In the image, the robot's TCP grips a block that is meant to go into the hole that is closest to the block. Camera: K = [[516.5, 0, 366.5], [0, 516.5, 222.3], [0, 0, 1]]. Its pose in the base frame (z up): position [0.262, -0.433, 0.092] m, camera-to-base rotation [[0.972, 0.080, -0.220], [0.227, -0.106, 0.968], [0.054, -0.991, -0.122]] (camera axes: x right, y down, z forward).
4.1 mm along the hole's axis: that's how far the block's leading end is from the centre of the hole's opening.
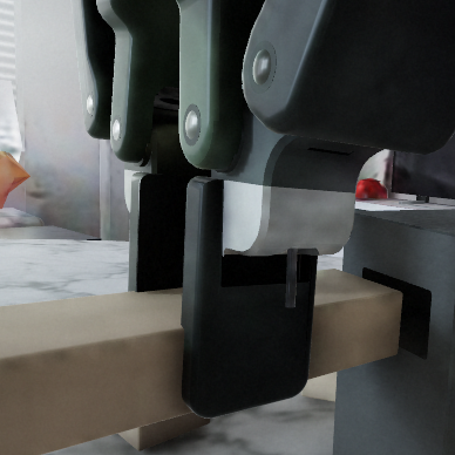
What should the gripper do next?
Tilt the block's tail end 6 degrees away from the camera, pivoting on its leading end. Move the block 0.1 cm down in the image and 0.5 cm toward the camera. Then slide it straight in.

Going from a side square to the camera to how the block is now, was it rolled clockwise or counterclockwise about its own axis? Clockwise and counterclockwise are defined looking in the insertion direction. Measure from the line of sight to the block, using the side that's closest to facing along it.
Clockwise

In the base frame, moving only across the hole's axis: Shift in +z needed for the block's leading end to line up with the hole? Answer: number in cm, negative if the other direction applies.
+0.1

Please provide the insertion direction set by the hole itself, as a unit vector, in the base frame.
[0.66, 0.75, 0.00]

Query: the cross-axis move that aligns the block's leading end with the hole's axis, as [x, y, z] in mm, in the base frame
[4.0, -3.4, 0.5]

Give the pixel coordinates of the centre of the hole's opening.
[392, 310]

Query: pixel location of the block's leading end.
[365, 308]

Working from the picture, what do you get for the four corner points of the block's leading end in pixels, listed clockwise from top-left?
[335, 267], [404, 291], [399, 355], [331, 323]

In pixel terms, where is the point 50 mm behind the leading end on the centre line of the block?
[149, 348]

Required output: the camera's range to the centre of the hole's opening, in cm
12.3 cm

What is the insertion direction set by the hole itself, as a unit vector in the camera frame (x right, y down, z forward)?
[0.81, -0.03, 0.59]

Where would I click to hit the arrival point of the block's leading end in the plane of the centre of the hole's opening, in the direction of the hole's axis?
[378, 306]
